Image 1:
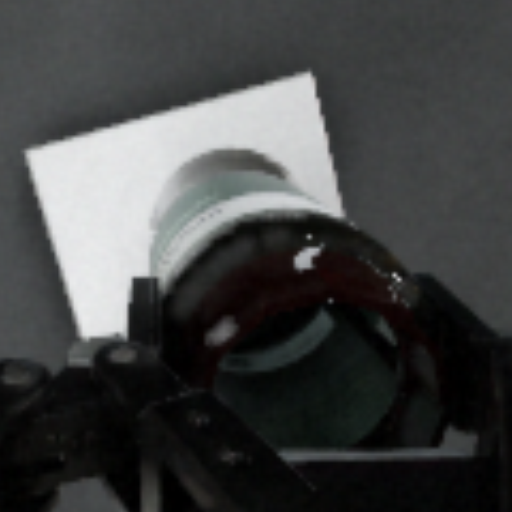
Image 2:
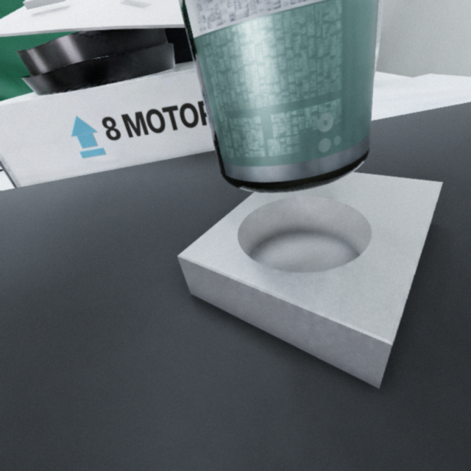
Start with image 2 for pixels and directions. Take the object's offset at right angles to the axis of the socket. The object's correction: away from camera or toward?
Toward the camera.

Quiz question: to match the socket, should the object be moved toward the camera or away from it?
Toward it

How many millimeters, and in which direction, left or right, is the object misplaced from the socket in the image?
3.6 mm, left

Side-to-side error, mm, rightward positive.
-3.6 mm

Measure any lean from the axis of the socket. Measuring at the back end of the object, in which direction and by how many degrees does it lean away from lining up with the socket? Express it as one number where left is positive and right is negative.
+3°

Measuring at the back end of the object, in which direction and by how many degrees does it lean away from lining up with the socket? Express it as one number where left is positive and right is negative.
+3°

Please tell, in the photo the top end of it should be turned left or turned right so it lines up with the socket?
right
